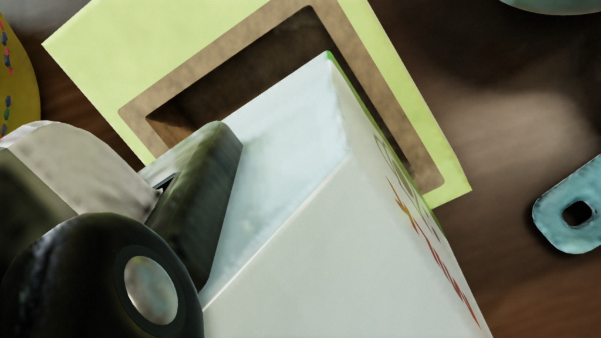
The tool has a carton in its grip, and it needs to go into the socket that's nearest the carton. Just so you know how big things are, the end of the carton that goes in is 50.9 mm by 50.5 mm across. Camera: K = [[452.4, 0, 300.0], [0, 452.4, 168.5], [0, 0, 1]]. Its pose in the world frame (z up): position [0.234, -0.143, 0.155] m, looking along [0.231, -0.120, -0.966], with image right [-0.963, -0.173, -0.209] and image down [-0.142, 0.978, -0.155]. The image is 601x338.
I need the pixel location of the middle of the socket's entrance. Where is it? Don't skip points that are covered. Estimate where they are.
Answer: (280, 148)

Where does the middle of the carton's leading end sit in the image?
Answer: (295, 197)

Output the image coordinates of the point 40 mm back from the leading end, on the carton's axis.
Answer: (289, 318)

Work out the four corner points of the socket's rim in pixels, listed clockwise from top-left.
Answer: (143, 117), (309, 1), (419, 178), (259, 257)

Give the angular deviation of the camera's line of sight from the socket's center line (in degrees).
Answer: 26°

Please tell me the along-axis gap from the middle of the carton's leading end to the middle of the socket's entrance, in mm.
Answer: 17.8 mm

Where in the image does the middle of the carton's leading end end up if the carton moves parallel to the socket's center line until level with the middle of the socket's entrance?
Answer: (303, 164)

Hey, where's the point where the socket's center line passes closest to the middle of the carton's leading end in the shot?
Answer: (269, 178)

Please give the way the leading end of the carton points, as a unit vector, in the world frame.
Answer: [0.26, -0.52, -0.81]

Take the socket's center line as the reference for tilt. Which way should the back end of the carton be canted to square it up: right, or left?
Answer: It should be canted left.

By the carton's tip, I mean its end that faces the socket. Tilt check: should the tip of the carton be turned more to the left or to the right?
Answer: right

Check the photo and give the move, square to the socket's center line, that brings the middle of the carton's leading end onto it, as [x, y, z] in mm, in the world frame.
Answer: [6.0, -3.2, 3.4]

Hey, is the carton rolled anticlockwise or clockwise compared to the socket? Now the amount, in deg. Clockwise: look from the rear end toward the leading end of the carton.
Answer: 0°

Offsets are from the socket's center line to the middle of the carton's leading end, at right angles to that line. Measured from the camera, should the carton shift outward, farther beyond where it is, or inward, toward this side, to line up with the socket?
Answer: Inward

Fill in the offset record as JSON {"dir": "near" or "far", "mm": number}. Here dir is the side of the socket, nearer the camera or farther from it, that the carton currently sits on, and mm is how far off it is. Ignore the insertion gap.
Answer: {"dir": "far", "mm": 2.9}

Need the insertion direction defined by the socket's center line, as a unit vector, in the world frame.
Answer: [0.16, -0.56, -0.81]

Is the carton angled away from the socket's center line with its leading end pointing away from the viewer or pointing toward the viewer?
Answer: Away

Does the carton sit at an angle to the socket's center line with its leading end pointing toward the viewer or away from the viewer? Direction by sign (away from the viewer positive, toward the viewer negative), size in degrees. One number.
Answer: 3

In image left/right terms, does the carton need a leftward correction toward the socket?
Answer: Yes

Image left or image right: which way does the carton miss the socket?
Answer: Image right
